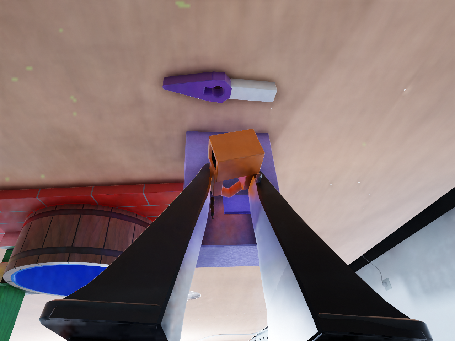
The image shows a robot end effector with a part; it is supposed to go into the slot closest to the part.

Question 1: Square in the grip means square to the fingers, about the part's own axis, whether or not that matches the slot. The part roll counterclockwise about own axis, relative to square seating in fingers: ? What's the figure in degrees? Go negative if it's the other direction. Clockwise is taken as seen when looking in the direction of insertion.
19
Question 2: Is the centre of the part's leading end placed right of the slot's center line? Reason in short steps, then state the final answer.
Leading end at (228, 195), slot at (244, 204)
Gap along the axis ≈ 4.3 mm
Pushed straight in, it lands at (227, 199)
Its miss has a component of 17.8 px left
Scale that way ≈ 1.9 px/mm
Offset = 17.8 / 1.9 = 9.4 mm
Final answer: no
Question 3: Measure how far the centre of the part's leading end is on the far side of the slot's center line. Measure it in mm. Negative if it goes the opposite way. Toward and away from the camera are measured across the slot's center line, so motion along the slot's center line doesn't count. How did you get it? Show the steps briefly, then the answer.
Leading end at (228, 195), slot at (244, 204)
Gap along the axis ≈ 4.3 mm
Pushed straight in, it lands at (227, 199)
Its miss has a component of 0.9 px farther from the camera
Scale that way ≈ 1.65 px/mm
Offset = 0.9 / 1.65 = 0.5 mm
Final answer: 0.5
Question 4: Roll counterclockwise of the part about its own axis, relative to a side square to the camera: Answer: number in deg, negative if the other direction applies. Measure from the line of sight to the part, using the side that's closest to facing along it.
25
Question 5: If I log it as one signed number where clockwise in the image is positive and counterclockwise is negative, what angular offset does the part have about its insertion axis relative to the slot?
-14°
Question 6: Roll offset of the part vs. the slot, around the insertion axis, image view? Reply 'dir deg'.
ccw 14
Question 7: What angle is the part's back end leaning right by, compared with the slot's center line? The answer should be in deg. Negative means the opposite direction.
0
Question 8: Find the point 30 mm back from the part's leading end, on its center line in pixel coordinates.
(234, 159)
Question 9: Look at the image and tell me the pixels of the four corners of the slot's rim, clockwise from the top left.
(222, 195), (264, 194), (267, 213), (223, 214)
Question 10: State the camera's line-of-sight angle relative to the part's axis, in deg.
31 degrees
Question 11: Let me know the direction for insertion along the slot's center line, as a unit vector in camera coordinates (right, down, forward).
[-0.09, 0.58, 0.81]
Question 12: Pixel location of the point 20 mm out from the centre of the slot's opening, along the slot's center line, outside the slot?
(250, 183)
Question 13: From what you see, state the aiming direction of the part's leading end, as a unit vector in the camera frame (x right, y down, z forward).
[-0.08, 0.58, 0.81]
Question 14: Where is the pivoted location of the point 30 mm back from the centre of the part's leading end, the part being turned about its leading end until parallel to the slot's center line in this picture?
(234, 159)
